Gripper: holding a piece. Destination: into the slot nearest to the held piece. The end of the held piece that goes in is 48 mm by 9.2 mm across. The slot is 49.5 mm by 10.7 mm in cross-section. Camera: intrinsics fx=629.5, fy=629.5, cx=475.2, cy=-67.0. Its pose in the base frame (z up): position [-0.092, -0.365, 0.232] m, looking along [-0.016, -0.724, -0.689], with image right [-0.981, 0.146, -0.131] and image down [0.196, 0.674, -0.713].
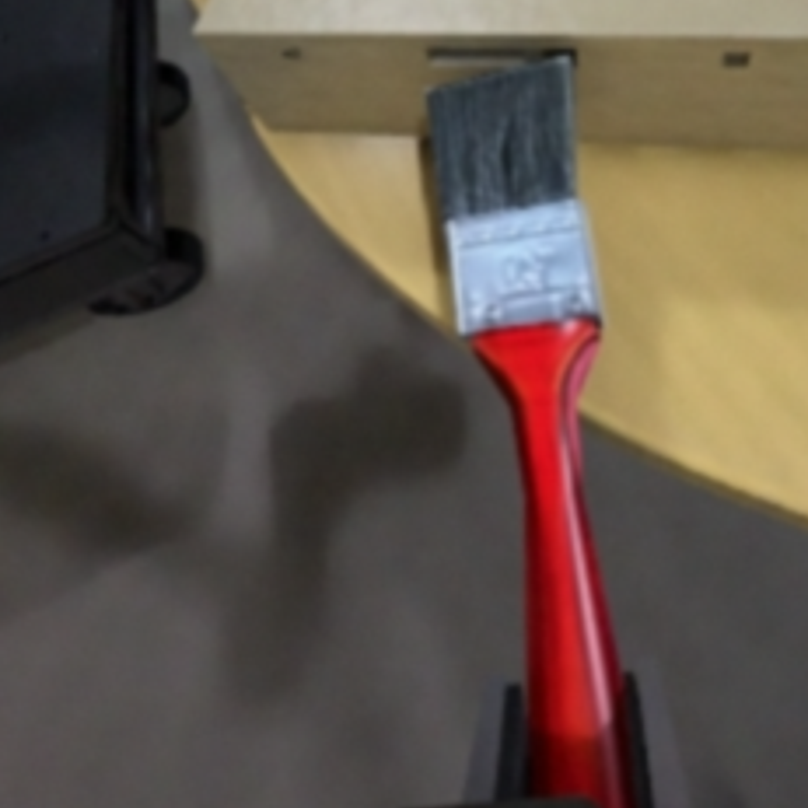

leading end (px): (499, 77)
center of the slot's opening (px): (500, 57)
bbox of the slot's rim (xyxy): [424, 47, 577, 67]
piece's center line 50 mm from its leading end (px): (522, 246)
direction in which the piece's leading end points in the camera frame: [-0.10, -0.79, 0.61]
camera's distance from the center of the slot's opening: 21.1 cm
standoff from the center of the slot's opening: 7.0 mm
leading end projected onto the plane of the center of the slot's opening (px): (501, 58)

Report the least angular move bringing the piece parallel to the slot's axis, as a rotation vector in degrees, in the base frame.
[9, -2, -11]

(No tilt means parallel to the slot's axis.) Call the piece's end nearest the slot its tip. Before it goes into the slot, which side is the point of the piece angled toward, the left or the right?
It's angled toward the left.

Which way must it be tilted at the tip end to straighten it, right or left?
right

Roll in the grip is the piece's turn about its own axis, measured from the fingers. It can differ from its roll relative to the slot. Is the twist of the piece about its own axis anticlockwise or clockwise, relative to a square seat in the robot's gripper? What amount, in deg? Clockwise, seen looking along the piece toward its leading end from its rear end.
anticlockwise, 7 degrees

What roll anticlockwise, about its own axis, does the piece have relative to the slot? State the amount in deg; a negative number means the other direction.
+9

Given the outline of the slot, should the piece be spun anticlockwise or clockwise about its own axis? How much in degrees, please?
clockwise, 9 degrees

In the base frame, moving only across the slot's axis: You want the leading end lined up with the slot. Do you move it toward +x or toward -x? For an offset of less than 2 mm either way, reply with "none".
none

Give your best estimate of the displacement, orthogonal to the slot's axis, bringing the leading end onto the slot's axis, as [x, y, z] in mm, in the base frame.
[0.2, 0.0, 0.8]

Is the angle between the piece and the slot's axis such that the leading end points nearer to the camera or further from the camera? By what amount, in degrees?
nearer, 7 degrees

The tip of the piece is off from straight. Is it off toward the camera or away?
toward

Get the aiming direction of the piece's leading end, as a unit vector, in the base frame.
[-0.06, -0.99, 0.16]
